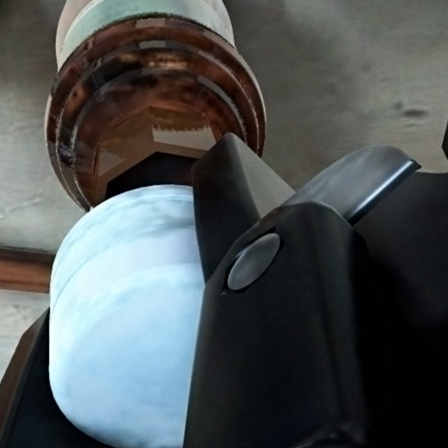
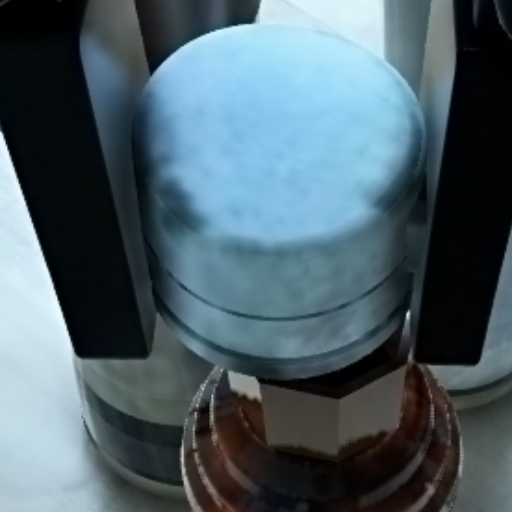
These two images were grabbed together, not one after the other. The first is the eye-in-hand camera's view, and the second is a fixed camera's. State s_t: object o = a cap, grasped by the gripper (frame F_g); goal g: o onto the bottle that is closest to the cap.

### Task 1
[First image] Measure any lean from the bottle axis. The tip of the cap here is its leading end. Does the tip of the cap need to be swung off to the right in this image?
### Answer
Yes.

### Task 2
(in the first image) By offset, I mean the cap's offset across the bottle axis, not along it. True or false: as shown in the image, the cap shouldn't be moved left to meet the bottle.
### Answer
True

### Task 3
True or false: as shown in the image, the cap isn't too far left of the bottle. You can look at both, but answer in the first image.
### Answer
False

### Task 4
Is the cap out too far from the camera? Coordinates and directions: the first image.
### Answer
Yes

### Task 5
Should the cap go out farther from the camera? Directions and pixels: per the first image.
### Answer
No
